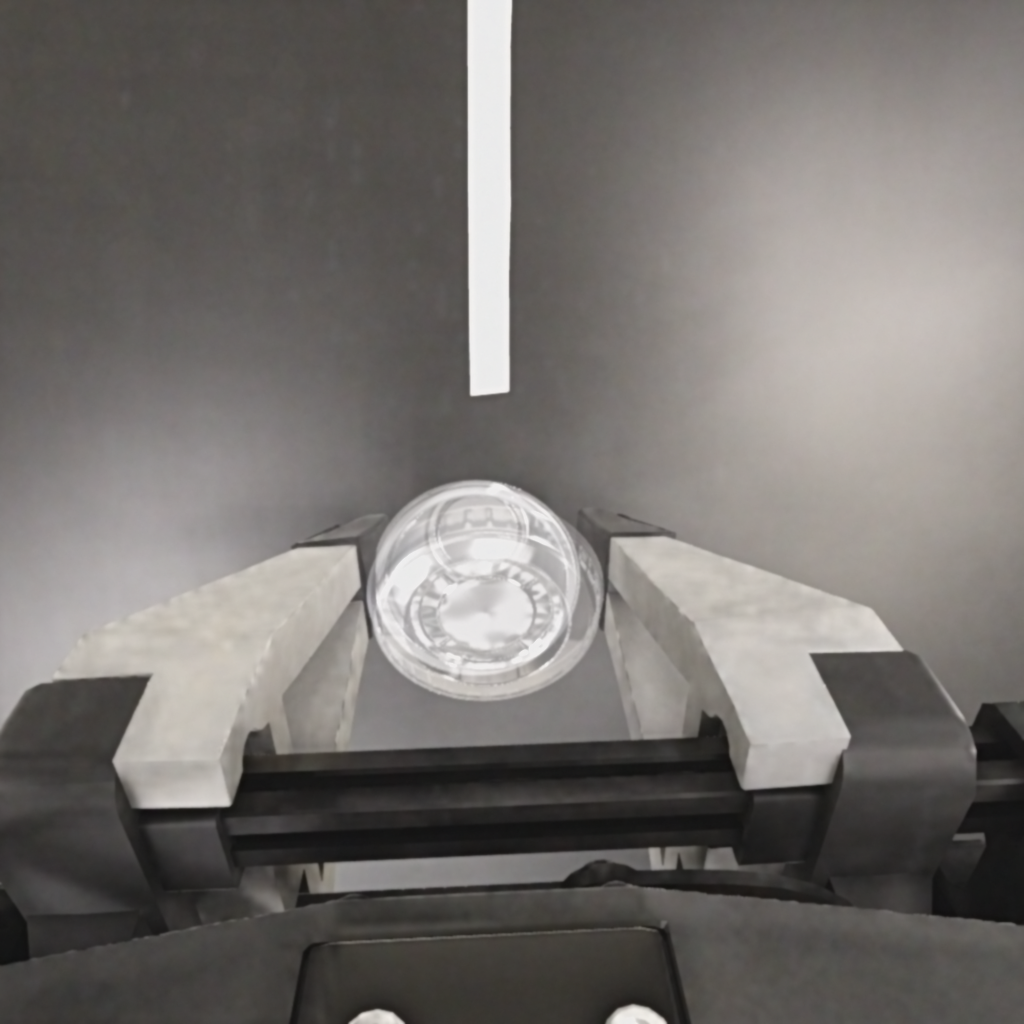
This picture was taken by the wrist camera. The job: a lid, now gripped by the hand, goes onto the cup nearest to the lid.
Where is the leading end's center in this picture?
(486, 598)
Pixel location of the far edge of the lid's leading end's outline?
(483, 683)
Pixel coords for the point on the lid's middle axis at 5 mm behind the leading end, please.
(486, 615)
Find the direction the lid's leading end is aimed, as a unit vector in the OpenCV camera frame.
[-0.05, -0.54, 0.84]
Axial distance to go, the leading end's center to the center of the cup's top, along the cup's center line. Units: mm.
6.9 mm
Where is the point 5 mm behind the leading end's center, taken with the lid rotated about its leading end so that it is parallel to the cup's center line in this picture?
(486, 608)
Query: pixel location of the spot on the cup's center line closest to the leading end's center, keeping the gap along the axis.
(475, 596)
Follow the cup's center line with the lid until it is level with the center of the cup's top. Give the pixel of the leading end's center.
(486, 585)
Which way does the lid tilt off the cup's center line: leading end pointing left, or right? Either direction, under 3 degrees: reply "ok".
ok
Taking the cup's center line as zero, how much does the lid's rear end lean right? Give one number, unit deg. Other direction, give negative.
1
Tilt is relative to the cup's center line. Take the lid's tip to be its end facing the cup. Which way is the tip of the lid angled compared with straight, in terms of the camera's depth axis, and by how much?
Toward the camera, 17°
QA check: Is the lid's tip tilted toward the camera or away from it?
The tip is tilted 17° toward the camera.
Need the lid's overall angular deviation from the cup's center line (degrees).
17 degrees
